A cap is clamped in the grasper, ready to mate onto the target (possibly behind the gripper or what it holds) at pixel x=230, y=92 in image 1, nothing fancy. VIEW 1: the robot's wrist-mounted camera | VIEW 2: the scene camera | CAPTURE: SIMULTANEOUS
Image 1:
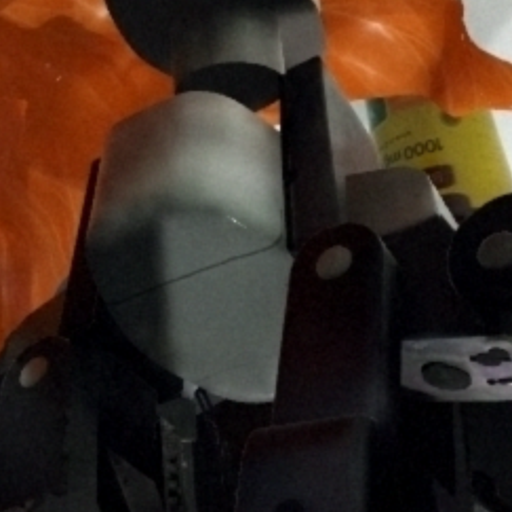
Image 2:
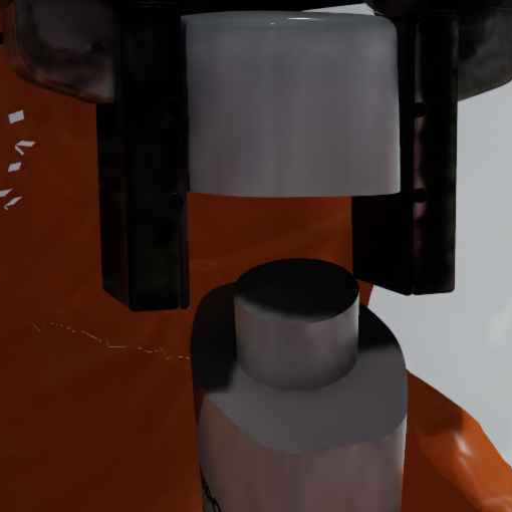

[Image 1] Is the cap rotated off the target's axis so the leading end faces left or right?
Right

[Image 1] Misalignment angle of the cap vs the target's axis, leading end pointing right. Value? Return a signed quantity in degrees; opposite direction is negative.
5

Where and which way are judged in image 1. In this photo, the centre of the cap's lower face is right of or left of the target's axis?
Left

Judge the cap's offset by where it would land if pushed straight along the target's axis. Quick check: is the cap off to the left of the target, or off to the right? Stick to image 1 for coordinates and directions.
It's off to the left.

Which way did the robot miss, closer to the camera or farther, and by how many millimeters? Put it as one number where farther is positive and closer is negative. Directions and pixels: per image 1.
+3.6 mm

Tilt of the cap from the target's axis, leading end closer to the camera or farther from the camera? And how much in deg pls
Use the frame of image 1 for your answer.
24° farther

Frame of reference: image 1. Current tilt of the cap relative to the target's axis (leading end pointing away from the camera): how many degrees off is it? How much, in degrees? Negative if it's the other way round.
24
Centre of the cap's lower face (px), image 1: (229, 207)
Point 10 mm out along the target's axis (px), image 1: (236, 149)
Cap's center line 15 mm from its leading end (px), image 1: (227, 282)
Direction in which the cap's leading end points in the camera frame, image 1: [-0.01, -0.68, 0.73]
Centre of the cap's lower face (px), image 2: (276, 187)
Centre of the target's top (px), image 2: (296, 288)
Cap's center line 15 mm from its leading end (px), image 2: (273, 73)
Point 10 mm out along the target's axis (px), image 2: (296, 228)
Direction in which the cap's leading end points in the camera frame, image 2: [0.00, 0.99, 0.16]
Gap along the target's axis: 18.1 mm
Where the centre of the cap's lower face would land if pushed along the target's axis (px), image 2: (278, 300)
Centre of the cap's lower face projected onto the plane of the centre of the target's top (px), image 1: (219, 104)

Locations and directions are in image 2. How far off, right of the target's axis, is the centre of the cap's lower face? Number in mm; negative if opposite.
-2.7
